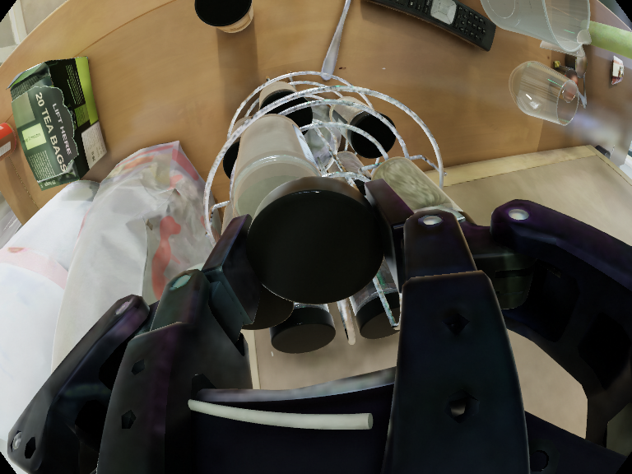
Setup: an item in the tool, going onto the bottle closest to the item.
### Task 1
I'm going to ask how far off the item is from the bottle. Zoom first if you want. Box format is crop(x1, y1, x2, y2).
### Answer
crop(130, 120, 400, 390)
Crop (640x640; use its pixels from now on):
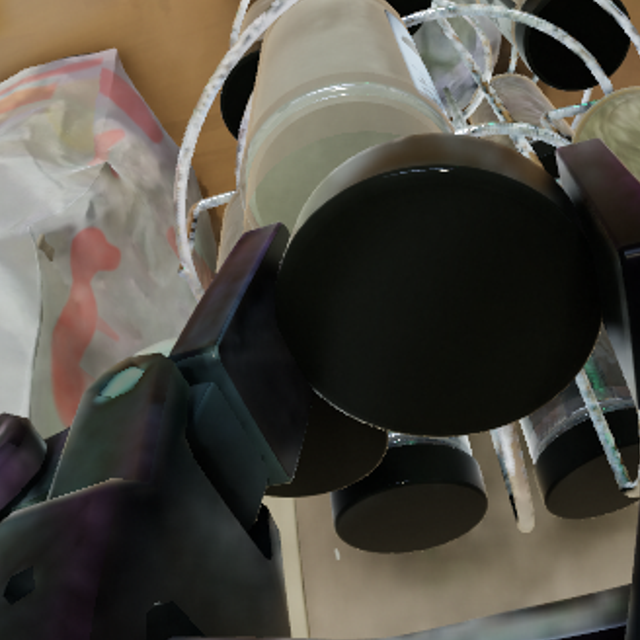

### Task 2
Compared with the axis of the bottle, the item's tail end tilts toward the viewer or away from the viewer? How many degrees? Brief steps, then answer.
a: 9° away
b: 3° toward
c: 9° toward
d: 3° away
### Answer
Leading end at (439, 275)
10 mm back along its center line: (439, 315)
If it were straight, that would be at (453, 322)
The difference has a component of 8.4 px toward the viewer
At about 5.11 px/mm, that's 8.4 / 5.11 = 1.6 mm
Its tail end leans asin(1.6 / 10) = 9° that way, so its leading end points away from the viewer
So: c

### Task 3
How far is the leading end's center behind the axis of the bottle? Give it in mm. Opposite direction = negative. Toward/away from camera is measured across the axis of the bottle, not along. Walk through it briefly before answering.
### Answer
Leading end at (439, 275), bottle at (354, 192)
Gap along the axis ≈ 28.1 mm
Pushed straight on, it lands at (410, 179)
Its miss has a component of 0.8 px toward the viewer
Scale that way ≈ 4.55 px/mm
Offset = 0.8 / 4.55 = 0.2 mm
So: -0.2

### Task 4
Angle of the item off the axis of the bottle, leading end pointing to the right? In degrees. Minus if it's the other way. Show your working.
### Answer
Leading end at (439, 275)
10 mm back along its center line: (439, 315)
If it were straight, that would be at (453, 322)
The difference has a component of 12.0 px to the left
At about 7.28 px/mm, that's 12.0 / 7.28 = 1.6 mm
Its tail end leans asin(1.6 / 10) = 9° that way, so its leading end points to the right
So: 9

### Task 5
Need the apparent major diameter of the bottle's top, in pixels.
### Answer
226

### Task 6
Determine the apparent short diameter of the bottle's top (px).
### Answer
191

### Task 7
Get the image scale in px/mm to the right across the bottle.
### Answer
5.4

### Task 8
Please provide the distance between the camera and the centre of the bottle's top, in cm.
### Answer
11.6 cm

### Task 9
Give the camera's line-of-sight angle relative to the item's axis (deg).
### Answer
32

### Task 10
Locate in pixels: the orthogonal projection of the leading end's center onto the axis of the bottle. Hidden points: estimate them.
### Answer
(370, 292)
